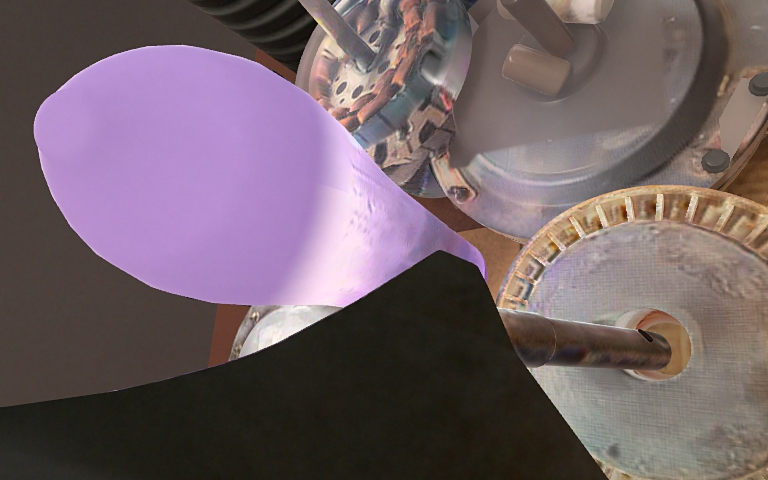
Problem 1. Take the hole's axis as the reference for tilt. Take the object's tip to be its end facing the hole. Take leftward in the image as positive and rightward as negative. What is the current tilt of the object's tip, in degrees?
-19°
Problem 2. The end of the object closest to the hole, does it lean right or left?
It leans right.
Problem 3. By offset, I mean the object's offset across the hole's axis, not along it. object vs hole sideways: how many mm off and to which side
1.3 mm, right
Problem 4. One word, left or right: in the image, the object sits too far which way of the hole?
right
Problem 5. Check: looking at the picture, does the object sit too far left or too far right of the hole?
Too far right
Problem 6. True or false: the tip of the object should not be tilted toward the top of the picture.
False
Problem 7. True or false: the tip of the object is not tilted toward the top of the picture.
True
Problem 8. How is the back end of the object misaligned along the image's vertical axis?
Tilted up
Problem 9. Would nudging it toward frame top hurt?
No
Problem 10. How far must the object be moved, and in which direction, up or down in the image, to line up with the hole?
2.7 mm up
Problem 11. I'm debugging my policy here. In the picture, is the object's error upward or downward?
Downward
